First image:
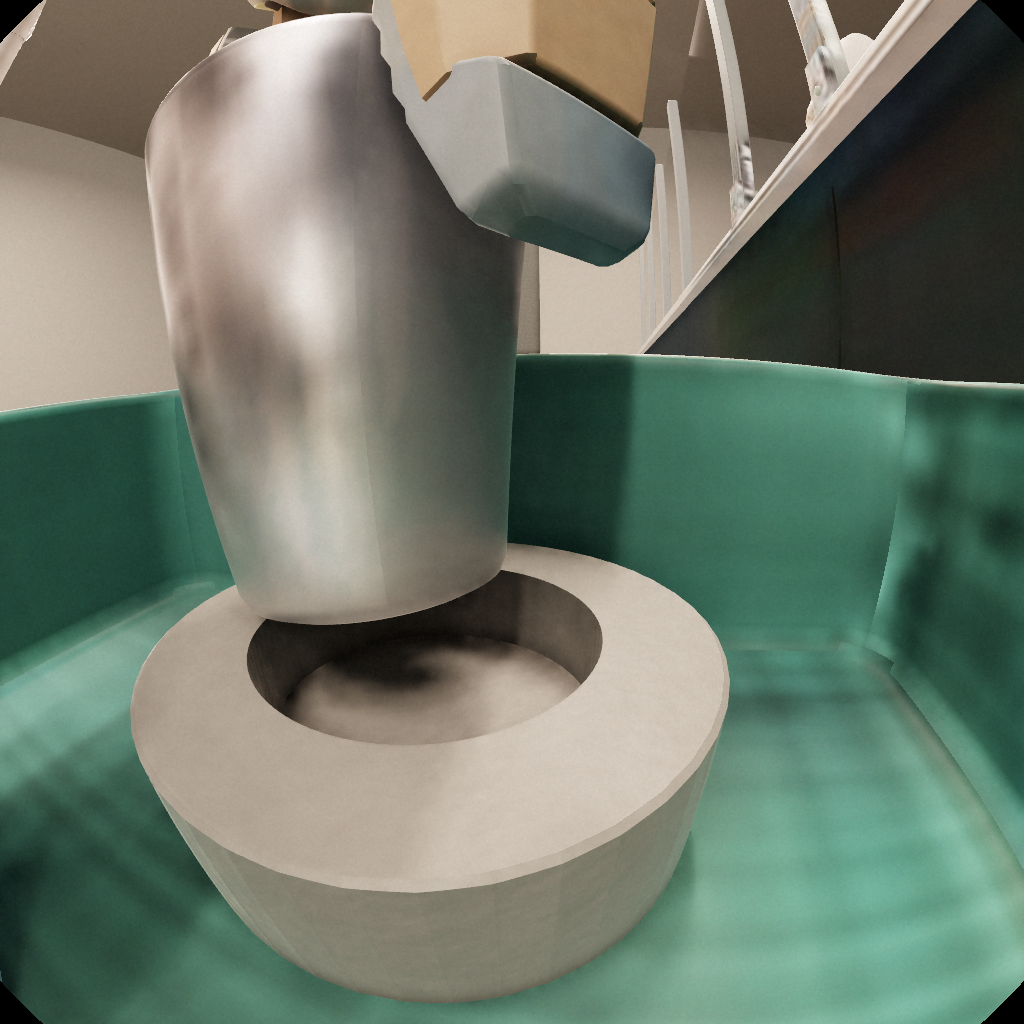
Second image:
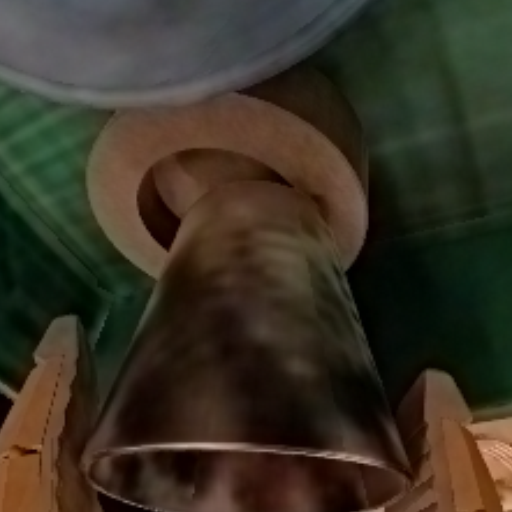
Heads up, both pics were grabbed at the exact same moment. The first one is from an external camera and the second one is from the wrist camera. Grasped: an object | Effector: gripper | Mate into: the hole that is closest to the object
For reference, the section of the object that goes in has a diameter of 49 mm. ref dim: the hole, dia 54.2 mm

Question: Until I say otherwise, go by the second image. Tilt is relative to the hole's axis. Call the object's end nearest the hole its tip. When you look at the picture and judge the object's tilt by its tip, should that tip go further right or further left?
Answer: The tip should go further right.

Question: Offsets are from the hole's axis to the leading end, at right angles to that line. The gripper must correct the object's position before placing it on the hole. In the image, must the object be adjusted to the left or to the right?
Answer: To the left
